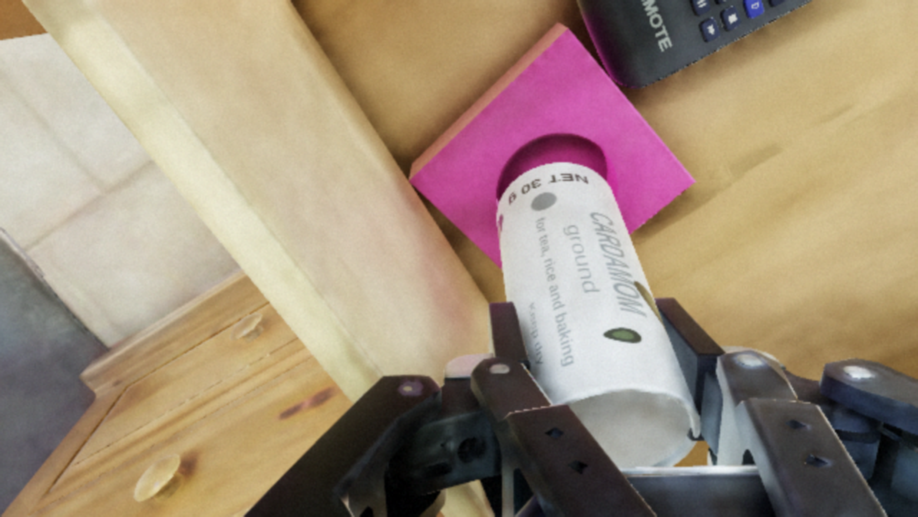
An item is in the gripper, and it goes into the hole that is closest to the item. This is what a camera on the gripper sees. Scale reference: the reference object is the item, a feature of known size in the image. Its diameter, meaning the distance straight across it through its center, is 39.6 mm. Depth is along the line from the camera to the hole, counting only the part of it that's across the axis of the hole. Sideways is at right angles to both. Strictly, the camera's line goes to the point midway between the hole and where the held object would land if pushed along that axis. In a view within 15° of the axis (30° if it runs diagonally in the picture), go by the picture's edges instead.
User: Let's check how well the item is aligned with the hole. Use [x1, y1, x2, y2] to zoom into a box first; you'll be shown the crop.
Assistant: [310, 60, 740, 490]
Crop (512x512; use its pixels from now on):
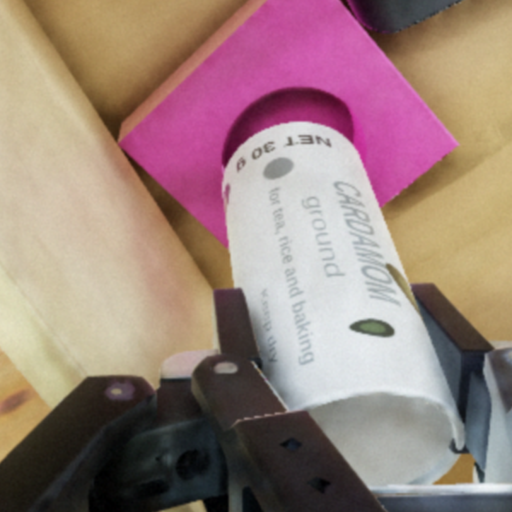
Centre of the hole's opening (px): (294, 158)
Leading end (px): (291, 180)
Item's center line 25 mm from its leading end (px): (305, 237)
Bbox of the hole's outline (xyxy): [221, 86, 366, 224]
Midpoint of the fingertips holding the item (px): (322, 320)
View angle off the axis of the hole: 21.9°
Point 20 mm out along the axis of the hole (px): (304, 182)
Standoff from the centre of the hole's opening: 19 mm
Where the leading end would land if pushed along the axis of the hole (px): (281, 157)
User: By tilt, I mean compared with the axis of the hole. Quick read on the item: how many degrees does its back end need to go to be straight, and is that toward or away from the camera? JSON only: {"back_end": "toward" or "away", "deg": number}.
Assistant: {"back_end": "toward", "deg": 13.3}
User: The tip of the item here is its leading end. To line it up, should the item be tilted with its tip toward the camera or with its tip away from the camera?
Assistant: Tilt it 13.3° with its tip away from the camera.
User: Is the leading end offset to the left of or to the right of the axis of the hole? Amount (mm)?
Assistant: 3 mm left
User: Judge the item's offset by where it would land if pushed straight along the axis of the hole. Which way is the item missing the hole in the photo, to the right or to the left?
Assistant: It's missing it to the left.
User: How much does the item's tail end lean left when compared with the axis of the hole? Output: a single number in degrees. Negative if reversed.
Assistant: 5.3
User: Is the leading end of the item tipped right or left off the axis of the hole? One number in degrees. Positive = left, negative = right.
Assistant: -5.3
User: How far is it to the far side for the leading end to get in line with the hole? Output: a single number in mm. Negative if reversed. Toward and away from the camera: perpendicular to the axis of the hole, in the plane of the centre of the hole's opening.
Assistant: 2
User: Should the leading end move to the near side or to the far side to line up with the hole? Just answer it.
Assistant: Far side
